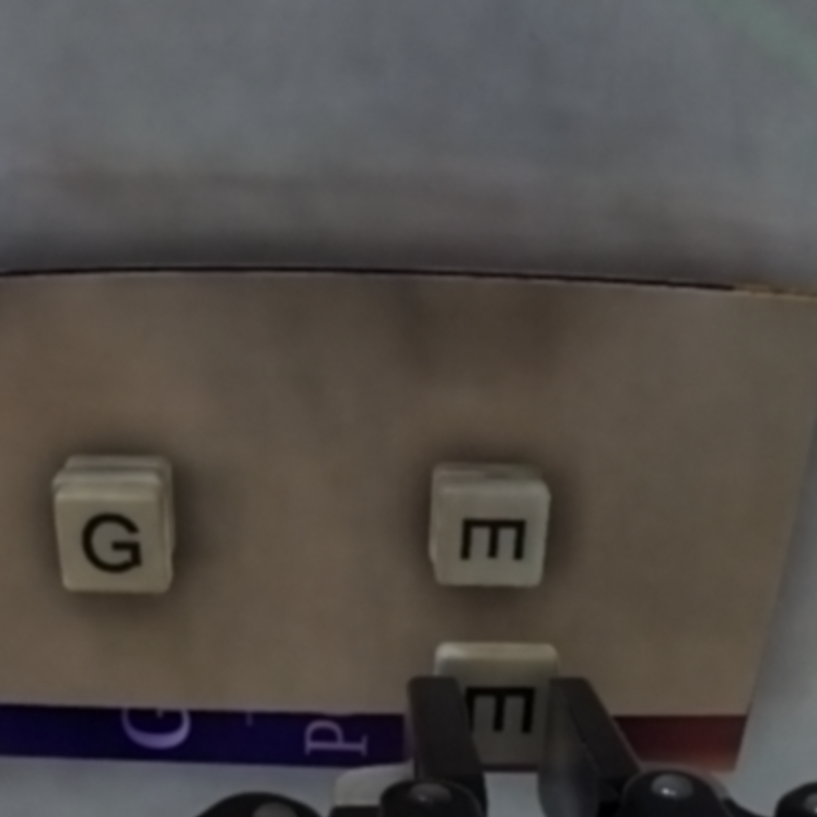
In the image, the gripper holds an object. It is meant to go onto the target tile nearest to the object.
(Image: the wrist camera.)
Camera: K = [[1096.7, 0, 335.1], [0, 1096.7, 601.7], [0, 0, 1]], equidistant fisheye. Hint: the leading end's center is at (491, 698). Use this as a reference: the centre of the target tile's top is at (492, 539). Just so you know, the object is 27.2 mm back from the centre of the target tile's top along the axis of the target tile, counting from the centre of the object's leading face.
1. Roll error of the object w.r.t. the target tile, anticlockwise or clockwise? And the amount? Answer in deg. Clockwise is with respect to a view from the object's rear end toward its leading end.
clockwise, 0.7°
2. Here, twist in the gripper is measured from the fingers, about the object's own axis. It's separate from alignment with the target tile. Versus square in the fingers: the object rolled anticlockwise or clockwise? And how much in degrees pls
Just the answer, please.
clockwise, 0.9°
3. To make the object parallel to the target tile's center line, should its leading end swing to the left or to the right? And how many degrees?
right, 4.5°
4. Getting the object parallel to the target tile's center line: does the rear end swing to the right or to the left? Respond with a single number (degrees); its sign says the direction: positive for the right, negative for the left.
-4.5
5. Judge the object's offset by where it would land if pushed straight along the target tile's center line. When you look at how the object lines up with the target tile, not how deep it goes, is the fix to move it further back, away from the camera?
No
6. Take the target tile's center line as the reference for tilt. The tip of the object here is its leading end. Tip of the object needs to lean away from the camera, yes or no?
No
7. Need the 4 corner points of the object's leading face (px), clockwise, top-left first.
(435, 641), (555, 643), (544, 752), (429, 752)
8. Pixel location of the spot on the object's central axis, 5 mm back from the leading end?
(496, 710)
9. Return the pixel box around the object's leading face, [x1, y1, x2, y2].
[429, 641, 555, 752]
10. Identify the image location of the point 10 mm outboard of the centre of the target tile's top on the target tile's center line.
(499, 566)
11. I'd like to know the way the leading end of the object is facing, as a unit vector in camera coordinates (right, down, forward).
[-0.01, -0.30, 0.95]
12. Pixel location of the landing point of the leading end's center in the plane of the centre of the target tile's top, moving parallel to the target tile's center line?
(476, 612)
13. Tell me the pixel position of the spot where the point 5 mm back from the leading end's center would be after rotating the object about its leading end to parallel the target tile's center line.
(495, 716)
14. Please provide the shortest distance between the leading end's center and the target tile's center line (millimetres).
15 mm
